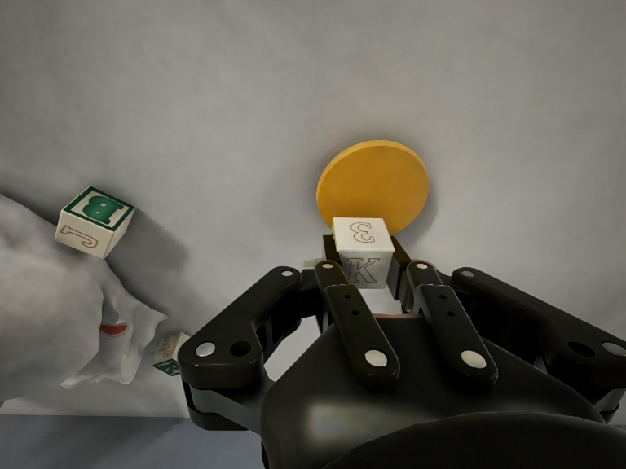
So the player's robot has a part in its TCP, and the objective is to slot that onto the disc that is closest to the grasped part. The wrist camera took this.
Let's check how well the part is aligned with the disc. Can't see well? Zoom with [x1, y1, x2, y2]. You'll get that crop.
[190, 20, 470, 300]
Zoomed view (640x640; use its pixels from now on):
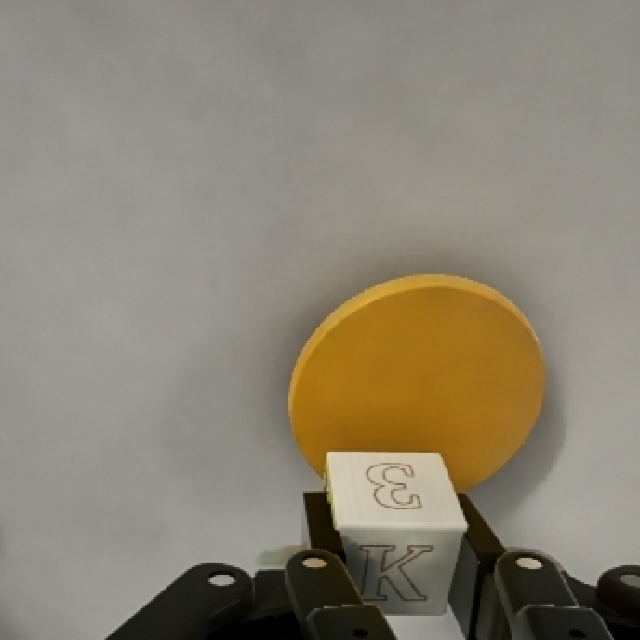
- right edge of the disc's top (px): (548, 371)
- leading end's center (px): (377, 496)
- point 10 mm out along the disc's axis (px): (424, 429)
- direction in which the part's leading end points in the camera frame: [-0.02, -0.60, 0.80]
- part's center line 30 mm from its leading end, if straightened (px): (394, 576)
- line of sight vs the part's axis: 39°
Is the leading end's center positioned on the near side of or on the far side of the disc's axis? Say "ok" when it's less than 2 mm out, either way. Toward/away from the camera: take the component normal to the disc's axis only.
far side
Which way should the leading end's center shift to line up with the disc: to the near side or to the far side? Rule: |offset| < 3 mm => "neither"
near side
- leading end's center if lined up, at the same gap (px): (430, 447)
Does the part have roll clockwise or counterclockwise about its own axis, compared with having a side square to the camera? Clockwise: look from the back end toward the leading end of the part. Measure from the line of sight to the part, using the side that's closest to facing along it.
clockwise
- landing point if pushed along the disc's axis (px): (368, 457)
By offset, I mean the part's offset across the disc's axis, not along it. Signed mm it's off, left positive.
16.9 mm
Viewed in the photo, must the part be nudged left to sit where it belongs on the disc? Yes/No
No
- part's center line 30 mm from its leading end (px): (394, 573)
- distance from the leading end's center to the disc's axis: 20.4 mm
